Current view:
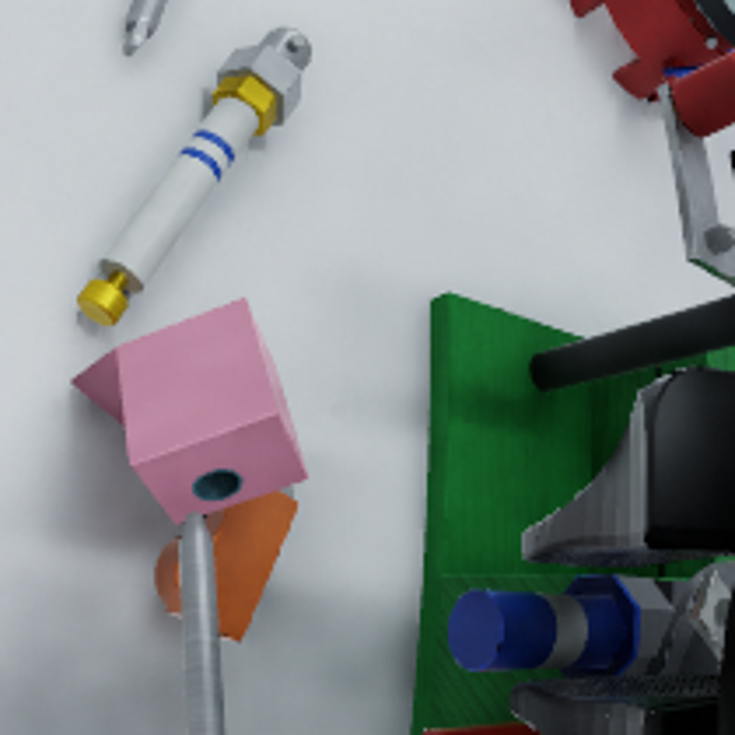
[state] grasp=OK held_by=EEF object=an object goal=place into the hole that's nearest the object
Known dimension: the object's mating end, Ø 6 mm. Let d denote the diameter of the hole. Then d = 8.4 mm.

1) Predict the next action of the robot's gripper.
Swing the object's back end 6° right and 3° toward the camera, pivoting on its leading end. Move the object 5.2 mm right and 5.4 mm away from the camera. Then slide it straight in.
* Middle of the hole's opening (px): (217, 485)
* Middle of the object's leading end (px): (194, 514)
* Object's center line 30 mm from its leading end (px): (202, 673)
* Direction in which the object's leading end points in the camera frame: [-0.05, -0.79, 0.62]
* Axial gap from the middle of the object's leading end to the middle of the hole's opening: 9.3 mm
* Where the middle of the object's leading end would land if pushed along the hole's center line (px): (187, 473)
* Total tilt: 7°
